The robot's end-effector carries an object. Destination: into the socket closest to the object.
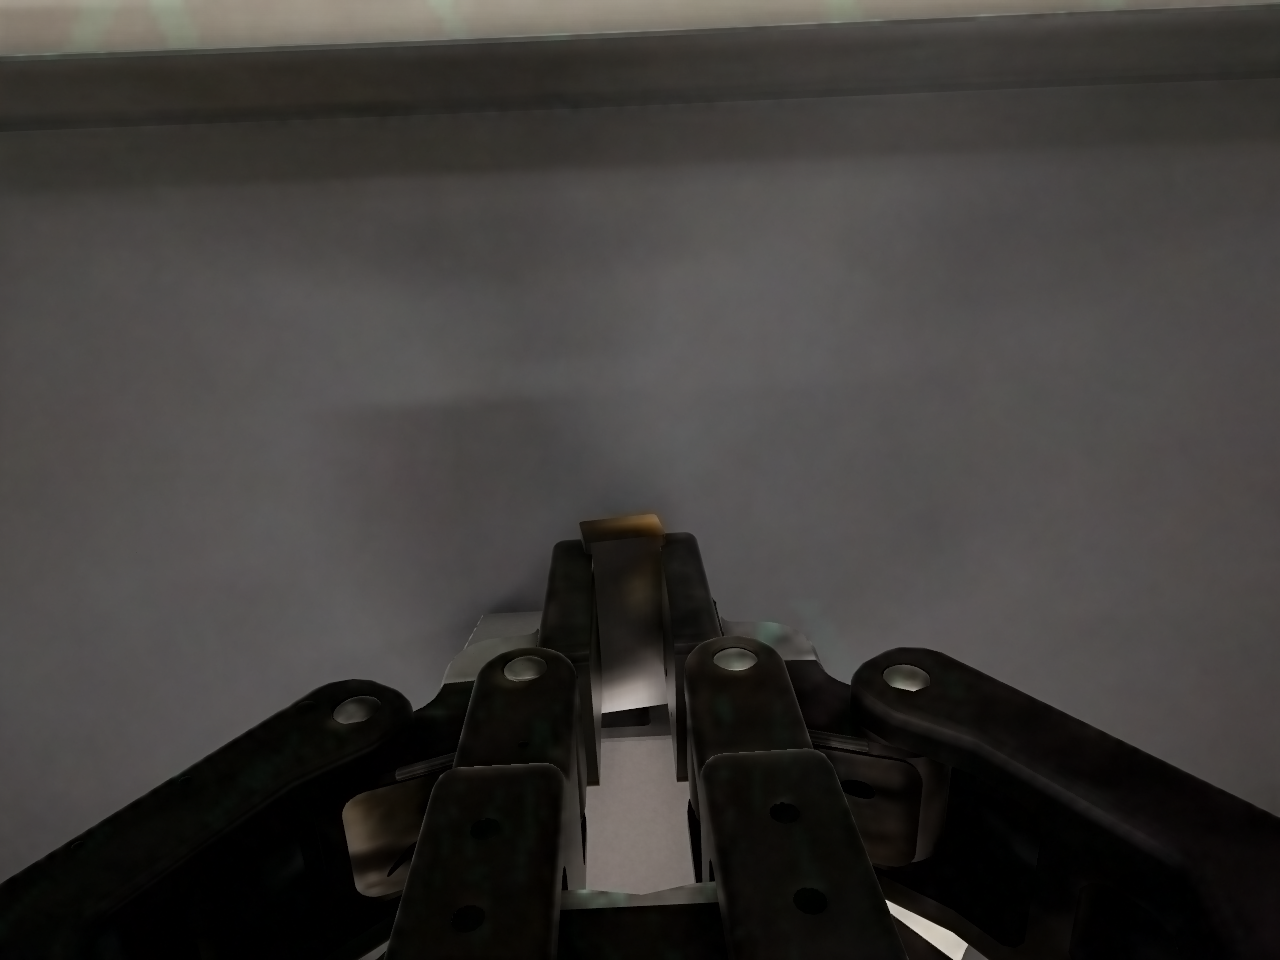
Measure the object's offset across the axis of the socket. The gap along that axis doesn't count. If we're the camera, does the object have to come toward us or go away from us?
away from us
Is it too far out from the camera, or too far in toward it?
Too far in toward the camera, 2.8 mm.
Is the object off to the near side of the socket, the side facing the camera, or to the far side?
near
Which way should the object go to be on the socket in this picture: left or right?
left
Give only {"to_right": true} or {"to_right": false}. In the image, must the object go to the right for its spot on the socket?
{"to_right": false}
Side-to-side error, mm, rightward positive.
4.1 mm
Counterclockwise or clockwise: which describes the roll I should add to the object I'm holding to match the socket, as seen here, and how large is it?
Clockwise, 10°.
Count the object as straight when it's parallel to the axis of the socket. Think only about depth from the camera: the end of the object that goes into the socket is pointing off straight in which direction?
Away from the camera
